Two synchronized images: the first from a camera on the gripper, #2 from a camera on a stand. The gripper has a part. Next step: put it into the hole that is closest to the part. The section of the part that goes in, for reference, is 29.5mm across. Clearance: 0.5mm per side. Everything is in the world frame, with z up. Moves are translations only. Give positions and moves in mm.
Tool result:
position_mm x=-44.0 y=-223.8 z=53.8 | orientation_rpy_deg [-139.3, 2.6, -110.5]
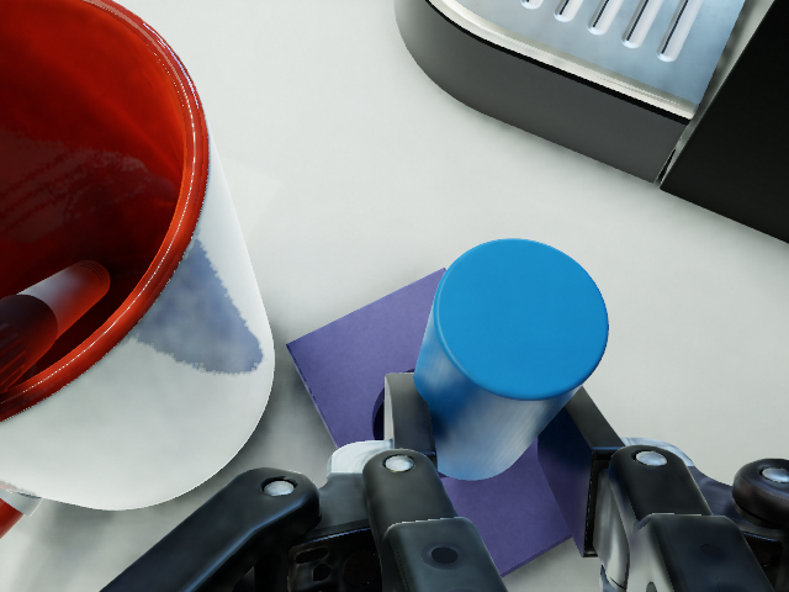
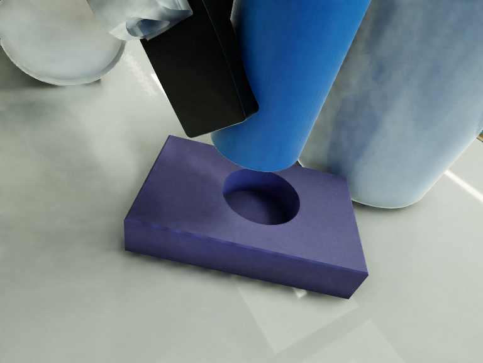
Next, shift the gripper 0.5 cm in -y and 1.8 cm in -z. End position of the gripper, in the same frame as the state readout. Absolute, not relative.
x=-44.0 y=-228.8 z=35.8
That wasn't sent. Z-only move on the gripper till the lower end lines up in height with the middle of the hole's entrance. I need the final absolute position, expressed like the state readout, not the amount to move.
x=-44.0 y=-223.8 z=28.4
